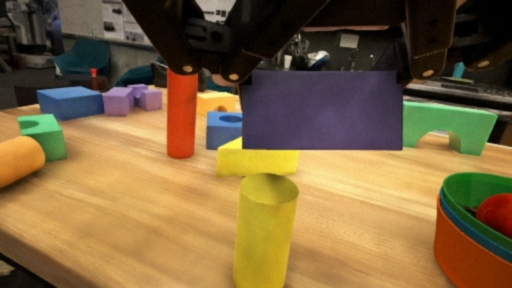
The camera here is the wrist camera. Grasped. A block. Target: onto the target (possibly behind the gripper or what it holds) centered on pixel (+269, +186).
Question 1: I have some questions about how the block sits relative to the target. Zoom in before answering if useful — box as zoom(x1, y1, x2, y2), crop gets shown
zoom(120, 8, 400, 288)
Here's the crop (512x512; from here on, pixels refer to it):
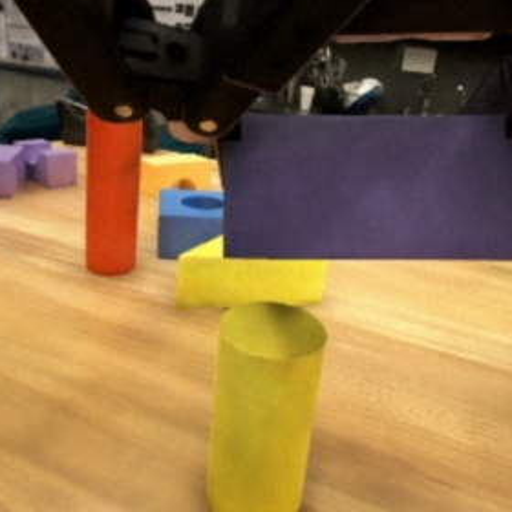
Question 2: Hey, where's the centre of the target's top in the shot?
(273, 326)
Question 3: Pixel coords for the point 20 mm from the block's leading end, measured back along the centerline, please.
(345, 198)
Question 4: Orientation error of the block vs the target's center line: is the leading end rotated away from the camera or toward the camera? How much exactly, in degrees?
21° toward
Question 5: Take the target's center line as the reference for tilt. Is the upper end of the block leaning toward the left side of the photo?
Yes
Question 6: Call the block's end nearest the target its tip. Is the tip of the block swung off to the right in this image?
Yes.
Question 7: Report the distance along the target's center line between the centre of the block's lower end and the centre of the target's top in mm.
28 mm
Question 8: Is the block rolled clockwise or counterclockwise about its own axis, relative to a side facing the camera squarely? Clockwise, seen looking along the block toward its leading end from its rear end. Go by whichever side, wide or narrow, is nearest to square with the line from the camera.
Counterclockwise
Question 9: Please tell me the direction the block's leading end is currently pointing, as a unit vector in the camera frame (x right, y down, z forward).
[0.00, 1.00, 0.00]
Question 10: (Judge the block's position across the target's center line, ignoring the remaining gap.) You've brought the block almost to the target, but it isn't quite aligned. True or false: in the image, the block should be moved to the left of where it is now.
True
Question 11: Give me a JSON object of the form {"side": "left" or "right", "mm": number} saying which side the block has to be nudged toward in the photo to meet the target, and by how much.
{"side": "left", "mm": 21}
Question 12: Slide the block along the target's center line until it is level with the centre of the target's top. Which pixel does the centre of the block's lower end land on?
(331, 332)
